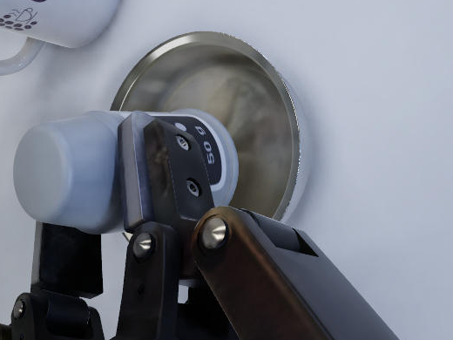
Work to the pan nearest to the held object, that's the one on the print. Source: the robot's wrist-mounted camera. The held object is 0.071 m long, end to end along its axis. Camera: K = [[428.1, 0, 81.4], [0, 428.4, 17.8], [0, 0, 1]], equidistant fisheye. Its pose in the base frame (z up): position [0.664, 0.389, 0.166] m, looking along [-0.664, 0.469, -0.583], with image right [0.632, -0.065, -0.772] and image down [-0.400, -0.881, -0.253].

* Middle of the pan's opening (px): (184, 152)
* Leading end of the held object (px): (189, 168)
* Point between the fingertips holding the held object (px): (108, 162)
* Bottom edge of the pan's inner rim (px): (176, 269)
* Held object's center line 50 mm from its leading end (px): (90, 172)
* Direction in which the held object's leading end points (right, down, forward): [0.77, 0.22, 0.60]
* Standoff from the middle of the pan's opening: 3 mm
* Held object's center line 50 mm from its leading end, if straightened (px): (90, 166)
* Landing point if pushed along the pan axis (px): (193, 168)
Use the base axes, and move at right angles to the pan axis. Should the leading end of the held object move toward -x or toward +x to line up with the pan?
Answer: -x
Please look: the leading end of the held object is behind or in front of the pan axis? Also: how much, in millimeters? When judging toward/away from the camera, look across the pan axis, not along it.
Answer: In front, 5 mm
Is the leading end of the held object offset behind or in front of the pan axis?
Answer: In front
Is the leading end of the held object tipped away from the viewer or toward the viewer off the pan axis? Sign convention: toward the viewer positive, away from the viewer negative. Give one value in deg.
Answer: -0.4
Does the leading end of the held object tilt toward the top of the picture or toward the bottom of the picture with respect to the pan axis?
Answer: Up
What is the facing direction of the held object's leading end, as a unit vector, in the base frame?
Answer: [0.00, 0.04, -1.00]
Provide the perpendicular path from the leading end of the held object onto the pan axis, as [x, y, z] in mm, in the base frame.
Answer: [-3.1, 7.3, 0.0]
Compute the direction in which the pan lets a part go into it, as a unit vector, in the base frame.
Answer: [0.00, 0.00, -1.00]
